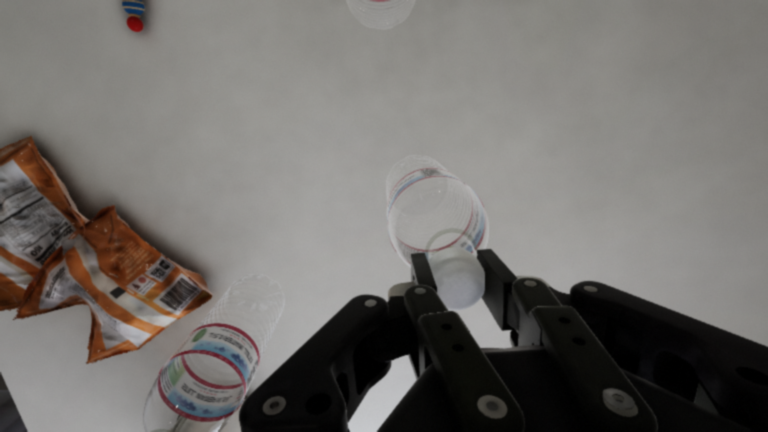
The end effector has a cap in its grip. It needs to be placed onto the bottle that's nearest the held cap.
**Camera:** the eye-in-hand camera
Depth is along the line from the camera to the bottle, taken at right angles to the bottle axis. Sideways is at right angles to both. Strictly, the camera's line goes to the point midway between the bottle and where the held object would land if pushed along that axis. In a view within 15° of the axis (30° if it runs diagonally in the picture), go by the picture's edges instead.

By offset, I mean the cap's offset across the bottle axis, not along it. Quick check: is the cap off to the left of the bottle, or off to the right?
It's off to the left.

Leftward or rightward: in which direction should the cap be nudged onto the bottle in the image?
Rightward

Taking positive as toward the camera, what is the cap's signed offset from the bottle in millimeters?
-4.0 mm

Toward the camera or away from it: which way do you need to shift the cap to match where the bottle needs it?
Toward

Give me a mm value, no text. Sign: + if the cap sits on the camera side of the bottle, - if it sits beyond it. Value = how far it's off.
-4.0
